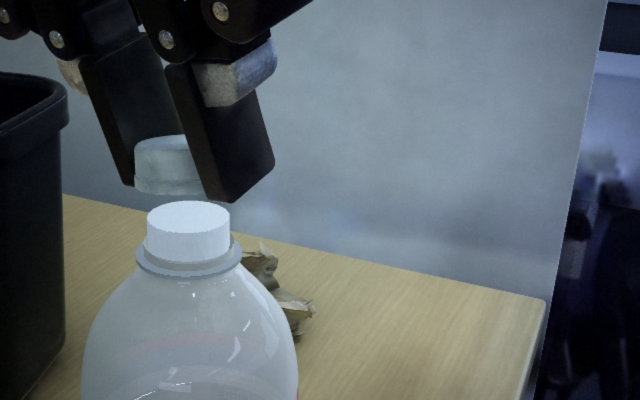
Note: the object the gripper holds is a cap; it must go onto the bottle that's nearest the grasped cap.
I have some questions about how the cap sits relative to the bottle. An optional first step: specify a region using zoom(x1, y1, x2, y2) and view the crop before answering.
zoom(120, 130, 270, 280)
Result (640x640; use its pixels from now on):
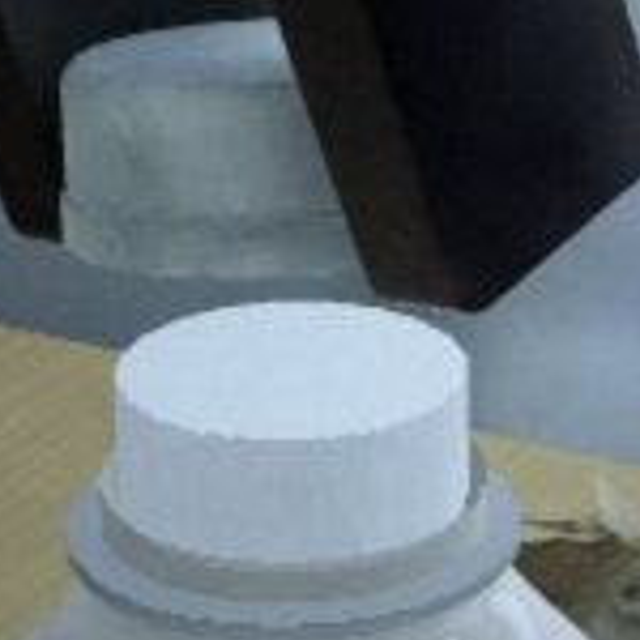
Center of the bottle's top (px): [293, 365]
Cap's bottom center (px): [292, 228]
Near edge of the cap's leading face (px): [291, 279]
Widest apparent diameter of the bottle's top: 353 px
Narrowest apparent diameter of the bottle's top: 141 px
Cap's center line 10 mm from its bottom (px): [282, 72]
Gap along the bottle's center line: 8.7 mm
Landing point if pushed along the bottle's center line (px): [294, 354]
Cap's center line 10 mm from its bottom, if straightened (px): [289, 78]
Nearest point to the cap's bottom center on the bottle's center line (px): [290, 238]
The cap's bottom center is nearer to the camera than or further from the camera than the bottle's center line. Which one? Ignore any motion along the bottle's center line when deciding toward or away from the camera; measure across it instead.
Further
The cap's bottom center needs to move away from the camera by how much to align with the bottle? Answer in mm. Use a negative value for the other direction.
-1.8
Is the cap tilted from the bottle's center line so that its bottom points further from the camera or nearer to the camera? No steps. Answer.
Nearer
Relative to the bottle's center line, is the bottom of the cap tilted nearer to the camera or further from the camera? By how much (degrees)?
9° nearer
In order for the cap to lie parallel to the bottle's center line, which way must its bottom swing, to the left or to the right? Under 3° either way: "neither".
neither
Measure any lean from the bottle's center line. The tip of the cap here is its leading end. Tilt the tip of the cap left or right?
Left
